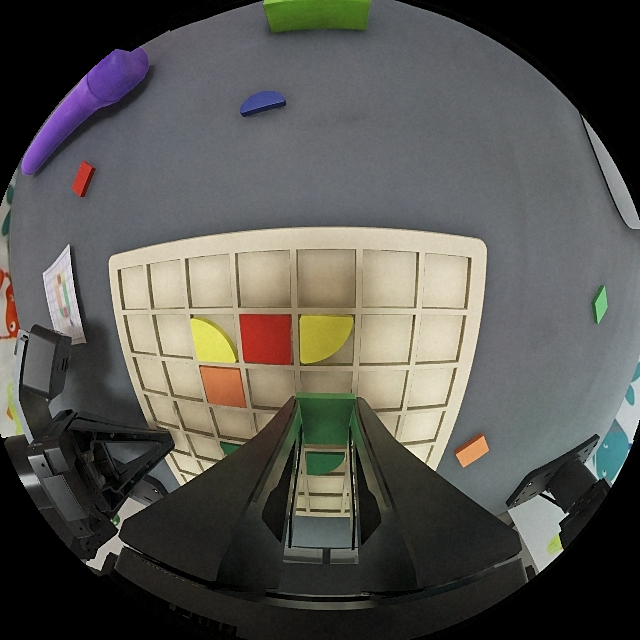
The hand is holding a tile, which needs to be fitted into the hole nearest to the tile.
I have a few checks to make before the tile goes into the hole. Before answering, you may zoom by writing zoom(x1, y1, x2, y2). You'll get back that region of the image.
zoom(260, 340, 380, 460)
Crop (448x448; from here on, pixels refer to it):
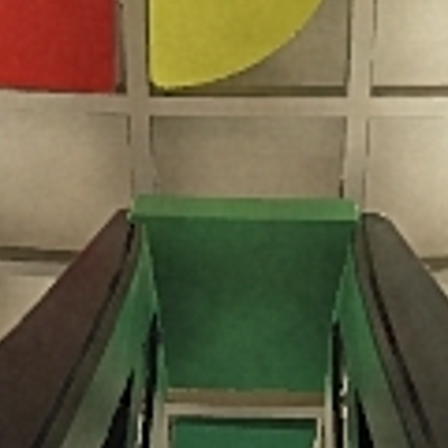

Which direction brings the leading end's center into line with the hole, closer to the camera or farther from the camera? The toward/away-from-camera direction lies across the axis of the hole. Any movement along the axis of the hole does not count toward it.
Farther

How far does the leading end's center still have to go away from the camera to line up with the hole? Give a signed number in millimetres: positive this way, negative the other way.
2.4

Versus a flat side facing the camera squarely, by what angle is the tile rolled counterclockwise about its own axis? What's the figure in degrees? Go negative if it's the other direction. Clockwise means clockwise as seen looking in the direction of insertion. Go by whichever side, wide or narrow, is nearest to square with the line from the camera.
0

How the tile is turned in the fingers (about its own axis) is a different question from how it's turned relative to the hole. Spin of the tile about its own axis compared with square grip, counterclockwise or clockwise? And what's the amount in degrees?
1 deg clockwise

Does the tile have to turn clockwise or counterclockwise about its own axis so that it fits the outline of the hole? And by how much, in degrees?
1 deg counterclockwise

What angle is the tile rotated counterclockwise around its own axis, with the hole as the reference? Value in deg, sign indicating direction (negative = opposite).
-1

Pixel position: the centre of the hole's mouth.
(247,199)

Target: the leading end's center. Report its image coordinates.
(242,287)

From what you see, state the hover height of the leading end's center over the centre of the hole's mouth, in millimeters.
23.0

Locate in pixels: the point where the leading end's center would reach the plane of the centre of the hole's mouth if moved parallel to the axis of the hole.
(247,185)

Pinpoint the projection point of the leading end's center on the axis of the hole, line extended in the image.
(243,302)

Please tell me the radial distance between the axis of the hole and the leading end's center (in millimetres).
2.4
